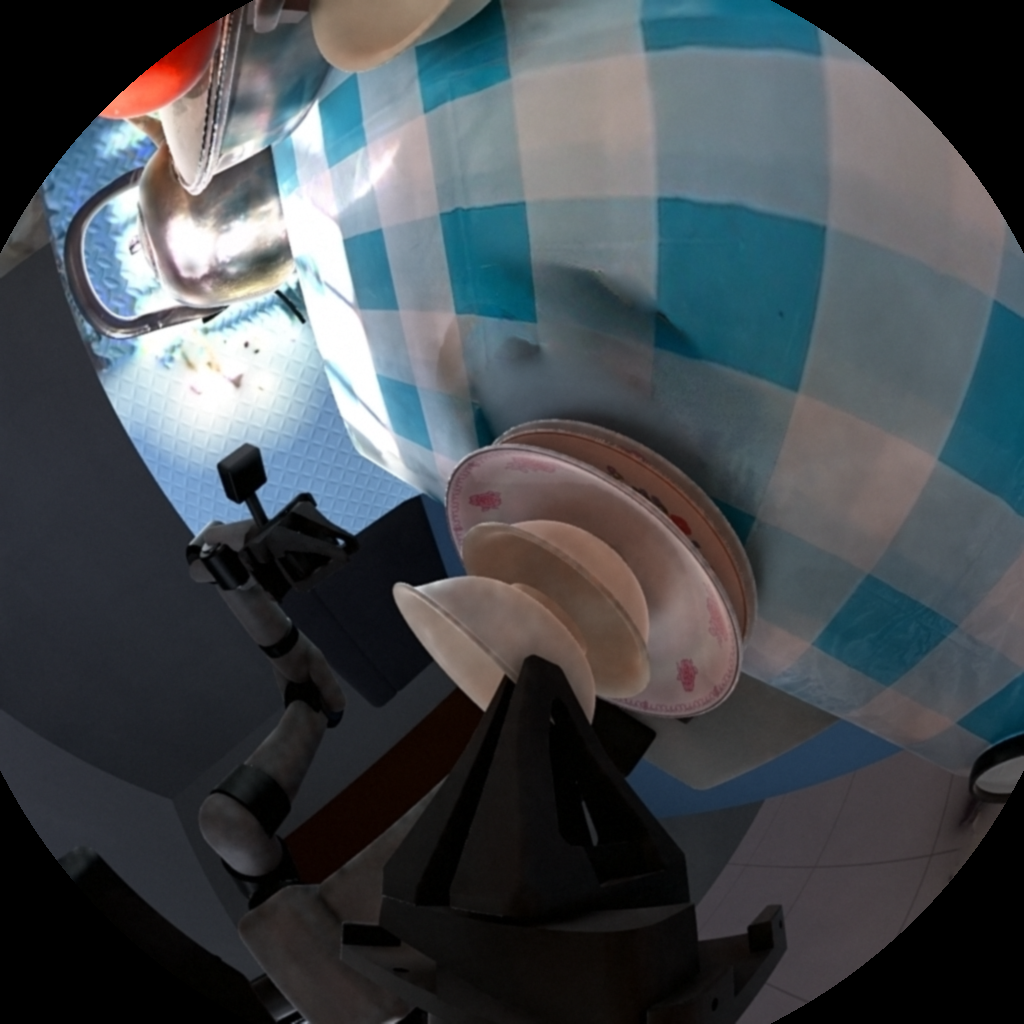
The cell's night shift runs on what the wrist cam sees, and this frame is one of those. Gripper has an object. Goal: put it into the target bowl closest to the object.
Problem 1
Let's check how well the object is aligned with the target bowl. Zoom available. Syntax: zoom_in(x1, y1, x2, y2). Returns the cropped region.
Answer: zoom_in(390, 460, 740, 810)
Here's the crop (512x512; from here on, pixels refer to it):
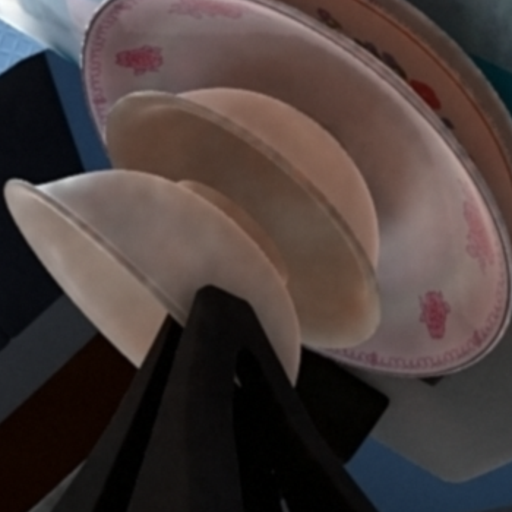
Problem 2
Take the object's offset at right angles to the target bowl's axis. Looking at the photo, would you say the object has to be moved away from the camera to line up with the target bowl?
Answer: Yes
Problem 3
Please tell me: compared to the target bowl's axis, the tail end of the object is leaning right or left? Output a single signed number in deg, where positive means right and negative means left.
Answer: -1.1
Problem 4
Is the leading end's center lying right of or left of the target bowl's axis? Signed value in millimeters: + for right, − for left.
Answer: +0.2
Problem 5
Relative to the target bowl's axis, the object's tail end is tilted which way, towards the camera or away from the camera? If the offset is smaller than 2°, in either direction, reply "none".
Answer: none
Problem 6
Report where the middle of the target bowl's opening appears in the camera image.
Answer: (228, 235)
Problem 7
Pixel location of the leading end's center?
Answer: (227, 237)
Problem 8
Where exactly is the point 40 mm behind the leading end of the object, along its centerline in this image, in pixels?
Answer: (140, 325)
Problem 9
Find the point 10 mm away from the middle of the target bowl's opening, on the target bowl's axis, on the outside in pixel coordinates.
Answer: (209, 255)
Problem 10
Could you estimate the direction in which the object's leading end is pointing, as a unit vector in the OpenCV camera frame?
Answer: [0.68, -0.55, 0.49]
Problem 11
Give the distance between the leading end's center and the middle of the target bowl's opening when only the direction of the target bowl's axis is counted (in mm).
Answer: 2.9 mm
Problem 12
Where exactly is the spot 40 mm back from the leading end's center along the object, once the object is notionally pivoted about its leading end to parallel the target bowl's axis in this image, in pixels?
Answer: (142, 326)
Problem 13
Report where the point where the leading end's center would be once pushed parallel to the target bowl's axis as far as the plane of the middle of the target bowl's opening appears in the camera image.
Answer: (233, 231)
